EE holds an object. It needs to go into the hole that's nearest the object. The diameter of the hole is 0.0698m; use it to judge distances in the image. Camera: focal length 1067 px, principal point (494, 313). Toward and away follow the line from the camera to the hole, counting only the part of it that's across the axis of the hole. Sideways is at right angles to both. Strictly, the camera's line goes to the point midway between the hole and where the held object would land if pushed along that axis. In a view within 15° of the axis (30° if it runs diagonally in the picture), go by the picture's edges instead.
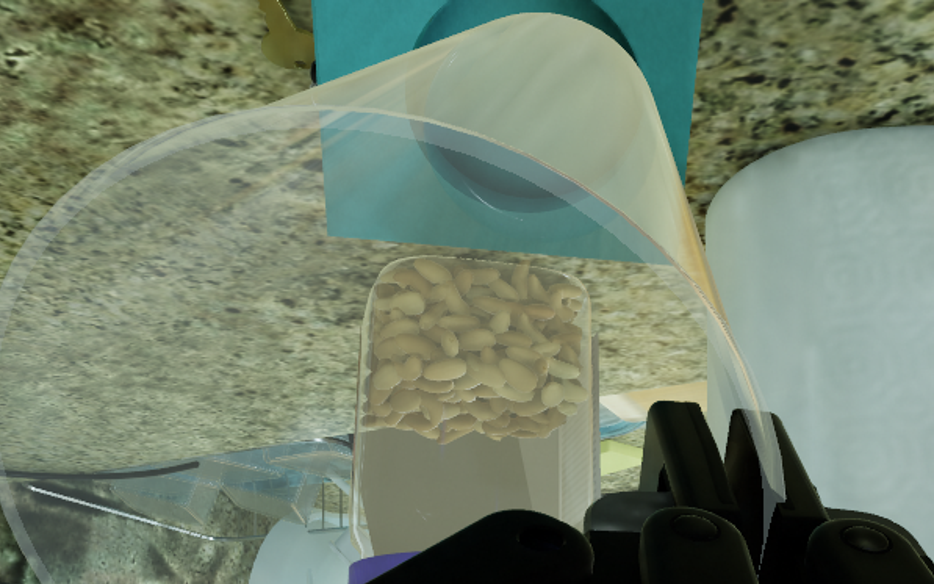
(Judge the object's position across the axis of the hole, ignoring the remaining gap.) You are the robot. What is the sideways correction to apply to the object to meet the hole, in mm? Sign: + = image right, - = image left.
-8.3 mm

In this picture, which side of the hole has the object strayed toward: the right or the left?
It has strayed toward the right.

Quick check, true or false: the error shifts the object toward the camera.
False

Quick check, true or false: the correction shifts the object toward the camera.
True

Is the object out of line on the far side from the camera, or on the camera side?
On the far side from the camera, 3.5 mm.
